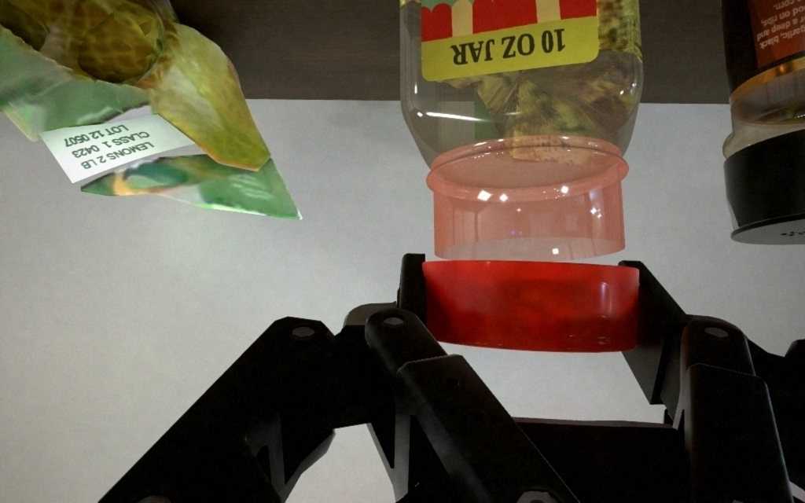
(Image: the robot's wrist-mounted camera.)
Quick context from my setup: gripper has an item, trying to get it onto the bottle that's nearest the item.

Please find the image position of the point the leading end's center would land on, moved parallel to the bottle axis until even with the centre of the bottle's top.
(523, 185)
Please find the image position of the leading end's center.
(526, 266)
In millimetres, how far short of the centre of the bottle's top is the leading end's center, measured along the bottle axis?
21.9 mm
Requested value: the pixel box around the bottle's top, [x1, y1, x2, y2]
[425, 152, 629, 204]
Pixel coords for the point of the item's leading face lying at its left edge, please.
(423, 263)
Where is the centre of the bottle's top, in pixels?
(523, 182)
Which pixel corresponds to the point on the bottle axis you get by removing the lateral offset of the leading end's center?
(527, 264)
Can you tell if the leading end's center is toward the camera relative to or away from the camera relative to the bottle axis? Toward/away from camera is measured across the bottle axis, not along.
Away
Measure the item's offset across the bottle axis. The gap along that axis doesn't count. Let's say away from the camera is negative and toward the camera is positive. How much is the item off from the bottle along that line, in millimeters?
-2.8 mm
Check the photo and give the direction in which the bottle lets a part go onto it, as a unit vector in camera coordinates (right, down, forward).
[-0.01, -0.99, 0.14]
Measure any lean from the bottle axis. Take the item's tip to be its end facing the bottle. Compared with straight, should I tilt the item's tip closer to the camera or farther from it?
Farther from the camera.
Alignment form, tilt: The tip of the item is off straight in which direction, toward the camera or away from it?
The tip is off straight by 4.1° toward the camera.
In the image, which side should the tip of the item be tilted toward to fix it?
Left
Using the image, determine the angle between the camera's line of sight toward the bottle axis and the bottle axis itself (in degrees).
75.6°
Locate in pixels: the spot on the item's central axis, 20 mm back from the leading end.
(524, 342)
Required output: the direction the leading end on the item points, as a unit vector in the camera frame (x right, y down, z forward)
[0.04, -1.00, 0.06]
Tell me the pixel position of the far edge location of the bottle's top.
(524, 204)
